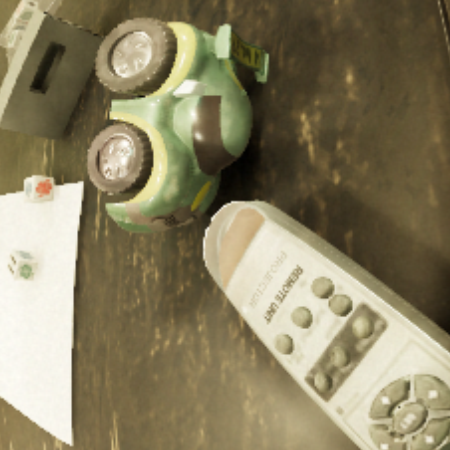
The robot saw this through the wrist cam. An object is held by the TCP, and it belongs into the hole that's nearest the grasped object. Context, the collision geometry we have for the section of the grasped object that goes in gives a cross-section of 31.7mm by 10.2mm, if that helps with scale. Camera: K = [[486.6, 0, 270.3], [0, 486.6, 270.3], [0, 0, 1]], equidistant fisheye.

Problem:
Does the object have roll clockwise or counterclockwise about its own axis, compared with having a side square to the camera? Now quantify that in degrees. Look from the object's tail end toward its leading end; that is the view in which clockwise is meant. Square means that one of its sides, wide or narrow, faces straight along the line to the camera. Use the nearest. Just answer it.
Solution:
Counterclockwise, 29.9°
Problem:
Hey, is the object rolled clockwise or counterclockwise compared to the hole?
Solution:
Counterclockwise
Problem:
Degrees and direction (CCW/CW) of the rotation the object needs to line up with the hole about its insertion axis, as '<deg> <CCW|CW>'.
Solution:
9.5 CW
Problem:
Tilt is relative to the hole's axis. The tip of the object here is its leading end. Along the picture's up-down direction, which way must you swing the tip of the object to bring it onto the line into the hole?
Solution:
Downward
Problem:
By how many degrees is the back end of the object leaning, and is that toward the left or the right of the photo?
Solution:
4.5°, toward the right.
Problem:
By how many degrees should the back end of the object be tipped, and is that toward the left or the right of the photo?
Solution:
4.5°, toward the left.
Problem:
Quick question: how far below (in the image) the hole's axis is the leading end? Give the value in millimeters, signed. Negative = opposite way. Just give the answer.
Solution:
3.4
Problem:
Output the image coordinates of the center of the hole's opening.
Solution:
(47, 68)
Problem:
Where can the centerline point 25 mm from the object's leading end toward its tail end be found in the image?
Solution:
(266, 266)
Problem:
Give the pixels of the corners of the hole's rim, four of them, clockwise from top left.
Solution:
(50, 40), (67, 46), (45, 95), (28, 90)
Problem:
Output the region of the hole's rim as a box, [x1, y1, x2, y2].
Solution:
[28, 40, 67, 95]
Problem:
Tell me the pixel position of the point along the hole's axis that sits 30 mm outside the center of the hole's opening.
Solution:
(62, 82)
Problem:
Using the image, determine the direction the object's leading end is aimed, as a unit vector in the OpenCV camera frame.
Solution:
[-0.70, -0.61, 0.37]
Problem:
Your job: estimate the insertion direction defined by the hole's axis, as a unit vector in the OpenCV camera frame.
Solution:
[-0.64, -0.58, 0.50]
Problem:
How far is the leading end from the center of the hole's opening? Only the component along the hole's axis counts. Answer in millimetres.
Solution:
Unclear from this far: roughly 157 to 191 mm. A closer look would settle it.
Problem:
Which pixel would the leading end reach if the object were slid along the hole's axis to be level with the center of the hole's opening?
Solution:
(50, 72)
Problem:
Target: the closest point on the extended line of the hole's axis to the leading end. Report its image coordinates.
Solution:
(214, 218)
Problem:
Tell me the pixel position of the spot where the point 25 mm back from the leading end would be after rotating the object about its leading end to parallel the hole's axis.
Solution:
(262, 263)
